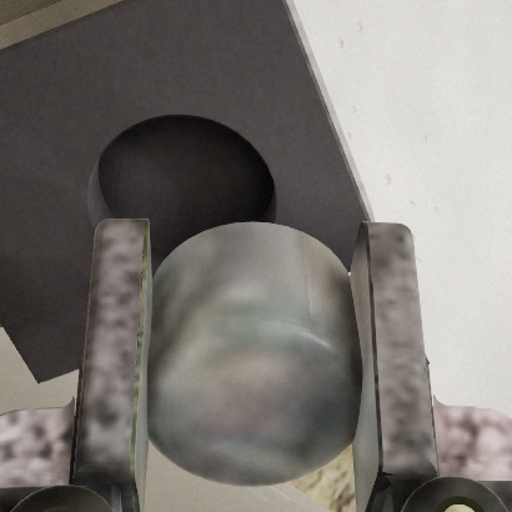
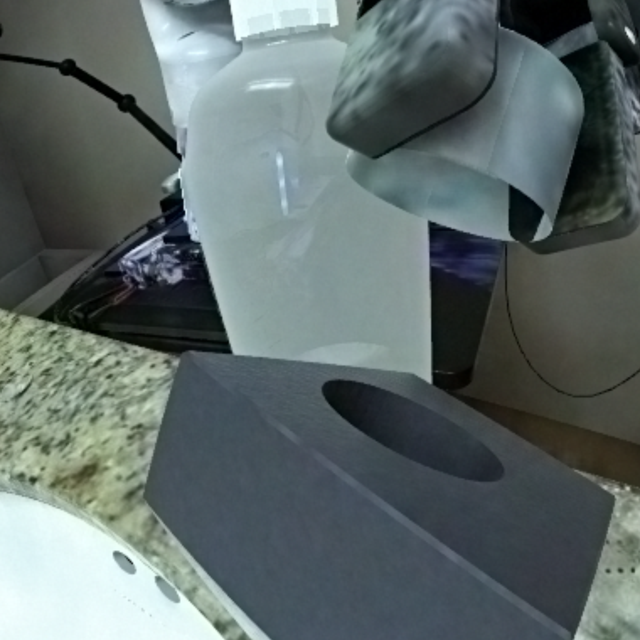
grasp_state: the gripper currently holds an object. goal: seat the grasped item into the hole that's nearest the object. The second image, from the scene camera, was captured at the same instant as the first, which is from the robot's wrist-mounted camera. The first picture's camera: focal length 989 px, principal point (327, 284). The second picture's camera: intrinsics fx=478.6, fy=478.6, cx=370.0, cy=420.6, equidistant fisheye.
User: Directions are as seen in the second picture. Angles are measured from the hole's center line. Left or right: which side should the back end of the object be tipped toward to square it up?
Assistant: Right
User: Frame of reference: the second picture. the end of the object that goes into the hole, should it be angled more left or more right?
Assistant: left
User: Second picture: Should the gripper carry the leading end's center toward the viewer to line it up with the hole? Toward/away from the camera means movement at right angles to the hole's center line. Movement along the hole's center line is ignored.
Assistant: no
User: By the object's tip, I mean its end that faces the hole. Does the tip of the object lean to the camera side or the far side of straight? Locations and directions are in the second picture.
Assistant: It leans to the camera side, by 6.1°.
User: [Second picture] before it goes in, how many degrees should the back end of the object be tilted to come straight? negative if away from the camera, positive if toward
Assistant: +6.1°
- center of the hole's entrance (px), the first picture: (183, 204)
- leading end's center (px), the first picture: (252, 308)
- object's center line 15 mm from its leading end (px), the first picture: (253, 376)
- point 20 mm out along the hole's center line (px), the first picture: (175, 255)
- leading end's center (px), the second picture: (447, 199)
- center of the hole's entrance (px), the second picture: (415, 425)
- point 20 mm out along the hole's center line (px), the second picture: (469, 315)
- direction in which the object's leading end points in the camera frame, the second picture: [-0.32, 0.93, 0.18]
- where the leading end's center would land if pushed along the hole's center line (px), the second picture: (351, 407)
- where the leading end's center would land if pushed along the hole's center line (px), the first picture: (251, 214)
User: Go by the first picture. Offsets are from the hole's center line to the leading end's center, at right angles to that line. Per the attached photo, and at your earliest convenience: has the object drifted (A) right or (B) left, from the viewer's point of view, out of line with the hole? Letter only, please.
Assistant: A
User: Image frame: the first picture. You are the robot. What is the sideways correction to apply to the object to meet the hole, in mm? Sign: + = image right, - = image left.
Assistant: -12.3 mm
